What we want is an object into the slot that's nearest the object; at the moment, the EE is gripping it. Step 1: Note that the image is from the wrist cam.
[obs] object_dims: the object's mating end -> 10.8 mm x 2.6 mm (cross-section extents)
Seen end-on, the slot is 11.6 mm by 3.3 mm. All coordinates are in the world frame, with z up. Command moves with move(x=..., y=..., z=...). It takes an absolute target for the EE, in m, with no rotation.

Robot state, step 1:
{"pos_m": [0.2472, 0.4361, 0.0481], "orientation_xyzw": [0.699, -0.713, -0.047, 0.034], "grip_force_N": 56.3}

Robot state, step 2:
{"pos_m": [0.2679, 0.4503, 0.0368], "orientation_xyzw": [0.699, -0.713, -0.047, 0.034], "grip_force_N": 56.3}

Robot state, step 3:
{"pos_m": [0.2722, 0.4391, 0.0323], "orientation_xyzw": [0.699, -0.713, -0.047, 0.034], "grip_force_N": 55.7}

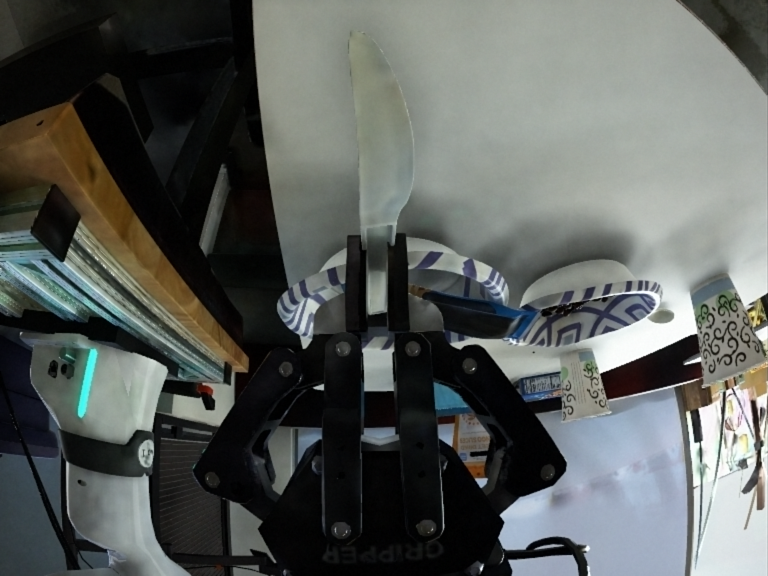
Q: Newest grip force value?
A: 55.7 N
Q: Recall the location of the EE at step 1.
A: [0.2472, 0.4361, 0.0481]
